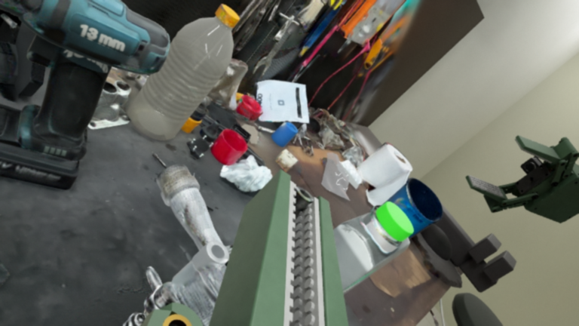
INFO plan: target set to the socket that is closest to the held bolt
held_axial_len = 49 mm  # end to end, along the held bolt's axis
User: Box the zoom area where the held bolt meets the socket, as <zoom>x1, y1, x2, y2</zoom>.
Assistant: <zoom>180, 200, 280, 300</zoom>
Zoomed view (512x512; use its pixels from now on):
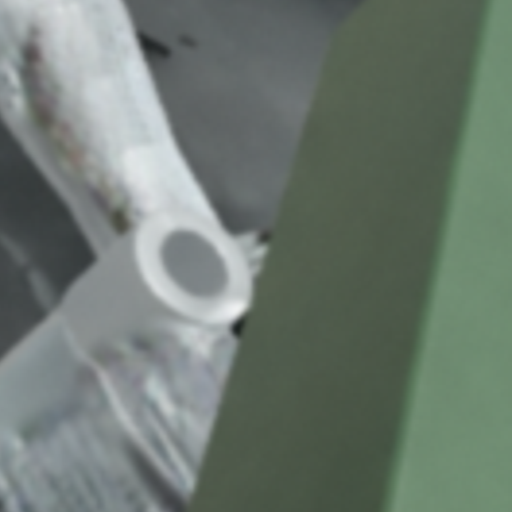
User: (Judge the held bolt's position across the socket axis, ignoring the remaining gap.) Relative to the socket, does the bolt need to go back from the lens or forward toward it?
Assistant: Back from the lens, 2.9 mm.
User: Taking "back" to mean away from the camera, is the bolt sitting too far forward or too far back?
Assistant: too far forward
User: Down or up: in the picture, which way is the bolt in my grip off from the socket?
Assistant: down
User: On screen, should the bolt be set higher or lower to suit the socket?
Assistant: higher
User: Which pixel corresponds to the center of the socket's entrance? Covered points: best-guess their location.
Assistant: [195, 262]
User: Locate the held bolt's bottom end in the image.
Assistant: [255, 342]
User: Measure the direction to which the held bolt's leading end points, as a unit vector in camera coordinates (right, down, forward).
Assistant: [-0.63, 0.66, 0.42]
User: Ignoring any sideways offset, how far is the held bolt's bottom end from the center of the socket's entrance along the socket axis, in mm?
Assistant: 1.5 mm
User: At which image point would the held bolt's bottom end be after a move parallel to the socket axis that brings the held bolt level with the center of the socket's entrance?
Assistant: [244, 352]
